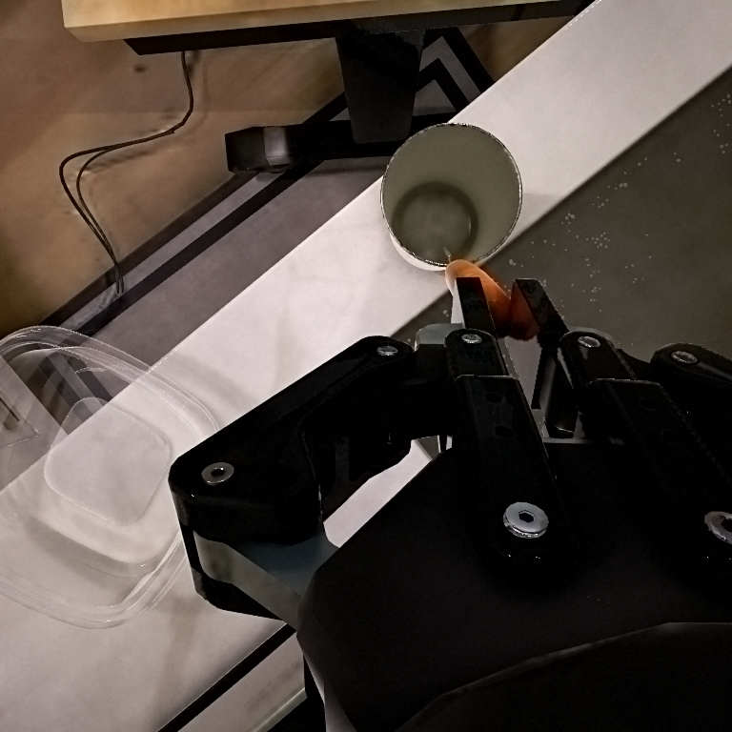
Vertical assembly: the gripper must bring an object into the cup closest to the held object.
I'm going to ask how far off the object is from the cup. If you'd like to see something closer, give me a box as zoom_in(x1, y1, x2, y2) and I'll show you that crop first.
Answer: zoom_in(240, 40, 650, 450)
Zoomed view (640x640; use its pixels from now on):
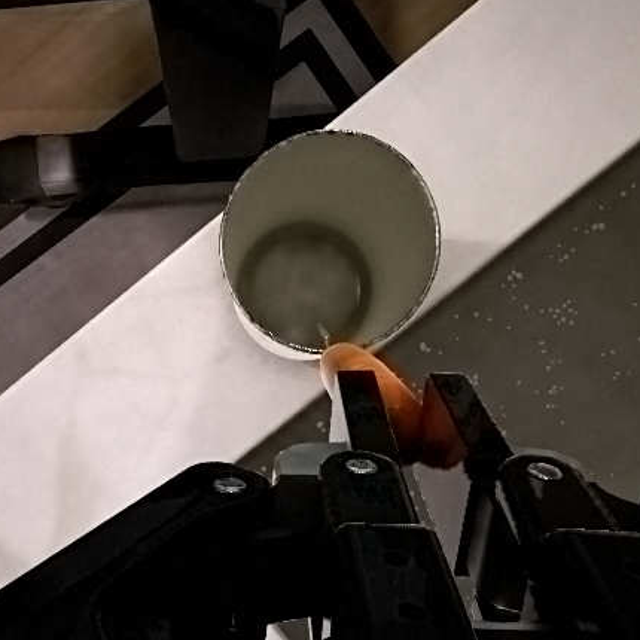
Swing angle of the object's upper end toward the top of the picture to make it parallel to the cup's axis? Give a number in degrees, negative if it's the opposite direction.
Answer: 14
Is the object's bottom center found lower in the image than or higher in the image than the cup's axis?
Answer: Lower
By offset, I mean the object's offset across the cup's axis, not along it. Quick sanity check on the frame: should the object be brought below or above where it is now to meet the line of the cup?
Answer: Above
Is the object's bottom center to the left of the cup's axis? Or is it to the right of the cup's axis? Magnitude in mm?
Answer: Left, 0.3 mm
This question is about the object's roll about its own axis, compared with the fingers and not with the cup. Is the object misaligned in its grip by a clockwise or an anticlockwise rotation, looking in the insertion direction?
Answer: Anticlockwise
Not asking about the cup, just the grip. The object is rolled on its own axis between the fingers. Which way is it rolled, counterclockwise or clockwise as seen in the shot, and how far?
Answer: Counterclockwise, 28°
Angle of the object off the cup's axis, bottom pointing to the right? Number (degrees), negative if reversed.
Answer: -1
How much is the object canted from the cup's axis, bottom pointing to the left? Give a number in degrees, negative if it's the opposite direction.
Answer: 1
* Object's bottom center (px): [328, 346]
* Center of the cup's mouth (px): [329, 242]
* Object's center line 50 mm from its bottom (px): [353, 377]
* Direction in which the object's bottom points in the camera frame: [0.02, -0.33, 0.94]
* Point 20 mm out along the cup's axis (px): [338, 228]
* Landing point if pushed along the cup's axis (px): [327, 346]
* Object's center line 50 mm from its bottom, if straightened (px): [351, 328]
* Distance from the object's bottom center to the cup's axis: 30.8 mm
